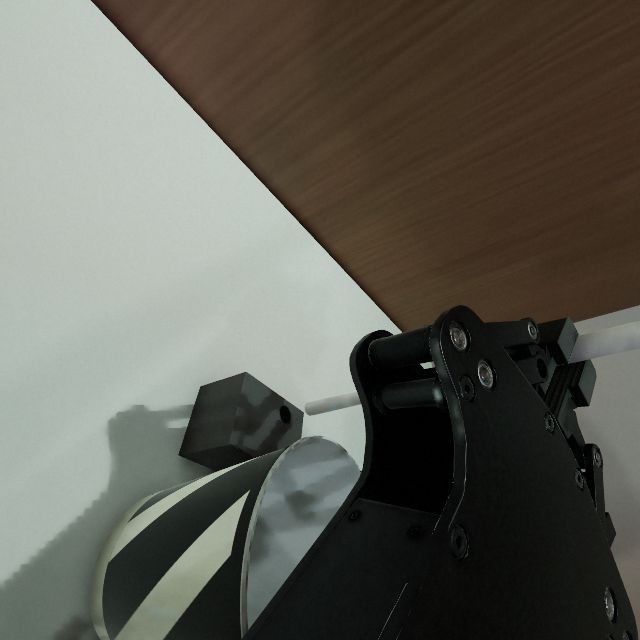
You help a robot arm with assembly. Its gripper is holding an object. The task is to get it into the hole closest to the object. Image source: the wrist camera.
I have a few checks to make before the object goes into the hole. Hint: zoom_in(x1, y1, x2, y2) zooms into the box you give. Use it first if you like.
zoom_in(220, 360, 350, 490)
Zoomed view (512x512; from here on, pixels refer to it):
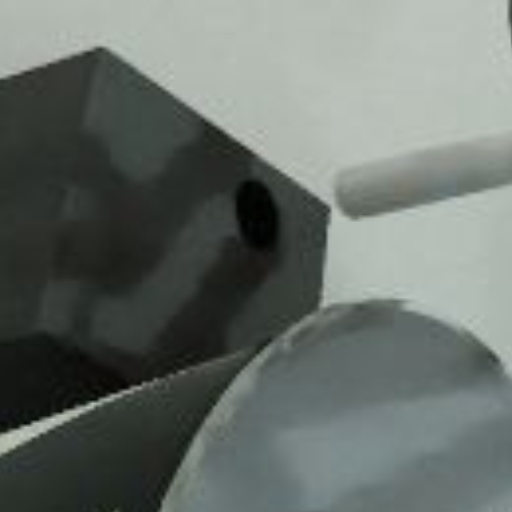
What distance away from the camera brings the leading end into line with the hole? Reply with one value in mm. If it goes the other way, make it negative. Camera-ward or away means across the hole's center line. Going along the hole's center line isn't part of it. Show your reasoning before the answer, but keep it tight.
Leading end at (352, 192), hole at (257, 214)
Gap along the axis ≈ 21.4 mm
Pushed straight in, it lands at (236, 220)
Its miss has a component of 21.4 px nearer to the camera
Scale that way ≈ 3.94 px/mm
Offset = 21.4 / 3.94 = 5.4 mm
So: 5.4
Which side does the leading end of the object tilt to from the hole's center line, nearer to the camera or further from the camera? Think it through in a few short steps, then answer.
If it were straight, the object would be seen about 57° from end-on
It's seen about 43° from end-on
Its tail end leans 57 - 43 = 14° nearer to the camera, so its leading end points further from the camera
So: Further
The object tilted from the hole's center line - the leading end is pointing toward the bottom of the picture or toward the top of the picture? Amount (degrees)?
0 deg
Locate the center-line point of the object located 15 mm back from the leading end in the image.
(424, 176)
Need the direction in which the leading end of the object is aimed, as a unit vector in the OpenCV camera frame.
[-0.68, 0.31, 0.66]
